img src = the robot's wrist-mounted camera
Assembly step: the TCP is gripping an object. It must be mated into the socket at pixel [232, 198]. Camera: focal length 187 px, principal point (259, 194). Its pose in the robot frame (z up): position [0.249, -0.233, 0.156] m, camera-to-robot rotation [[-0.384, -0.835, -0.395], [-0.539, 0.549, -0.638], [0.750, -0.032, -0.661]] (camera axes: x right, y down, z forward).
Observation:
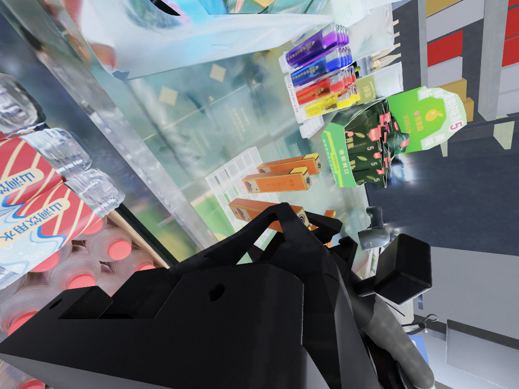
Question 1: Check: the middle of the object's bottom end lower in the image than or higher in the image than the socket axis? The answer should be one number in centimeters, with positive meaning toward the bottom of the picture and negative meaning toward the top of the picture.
0.90
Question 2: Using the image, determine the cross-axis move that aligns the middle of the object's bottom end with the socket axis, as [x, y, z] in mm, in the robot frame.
[7.3, -5.4, 0.0]
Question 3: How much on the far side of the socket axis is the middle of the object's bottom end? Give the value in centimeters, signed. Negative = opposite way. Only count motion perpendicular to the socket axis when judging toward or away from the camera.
-0.02
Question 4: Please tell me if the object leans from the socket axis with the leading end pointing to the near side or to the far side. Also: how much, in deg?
Far side, 12°
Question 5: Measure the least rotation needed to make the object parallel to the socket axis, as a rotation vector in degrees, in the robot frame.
[12, -2, 0]
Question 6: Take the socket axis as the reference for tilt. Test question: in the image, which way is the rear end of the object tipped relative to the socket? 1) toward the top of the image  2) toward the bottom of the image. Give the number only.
2
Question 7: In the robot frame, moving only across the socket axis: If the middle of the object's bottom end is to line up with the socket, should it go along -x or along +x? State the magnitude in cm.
+x, 0.73 cm
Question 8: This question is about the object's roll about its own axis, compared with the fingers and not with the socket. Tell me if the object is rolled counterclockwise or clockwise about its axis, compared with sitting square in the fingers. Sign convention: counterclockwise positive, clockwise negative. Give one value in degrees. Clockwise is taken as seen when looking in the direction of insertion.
1
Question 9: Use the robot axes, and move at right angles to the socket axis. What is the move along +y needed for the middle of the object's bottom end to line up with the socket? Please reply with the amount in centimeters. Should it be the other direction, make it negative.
-0.54
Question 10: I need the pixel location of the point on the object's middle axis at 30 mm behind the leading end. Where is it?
(254, 212)
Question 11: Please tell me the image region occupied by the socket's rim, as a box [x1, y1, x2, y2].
[223, 187, 240, 210]
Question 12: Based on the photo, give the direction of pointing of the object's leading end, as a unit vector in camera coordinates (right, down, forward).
[-0.60, -0.05, 0.80]
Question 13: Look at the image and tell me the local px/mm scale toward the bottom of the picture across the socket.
1.0
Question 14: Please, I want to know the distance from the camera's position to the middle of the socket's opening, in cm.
18.6 cm
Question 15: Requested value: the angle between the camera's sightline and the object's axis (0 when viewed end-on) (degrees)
31°
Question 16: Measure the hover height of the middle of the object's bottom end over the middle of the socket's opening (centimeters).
0.59 cm
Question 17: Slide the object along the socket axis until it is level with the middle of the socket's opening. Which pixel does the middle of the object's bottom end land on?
(232, 208)
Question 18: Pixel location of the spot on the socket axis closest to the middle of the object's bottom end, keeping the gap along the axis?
(236, 198)
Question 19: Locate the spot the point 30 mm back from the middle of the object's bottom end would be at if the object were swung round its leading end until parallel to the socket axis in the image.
(259, 208)
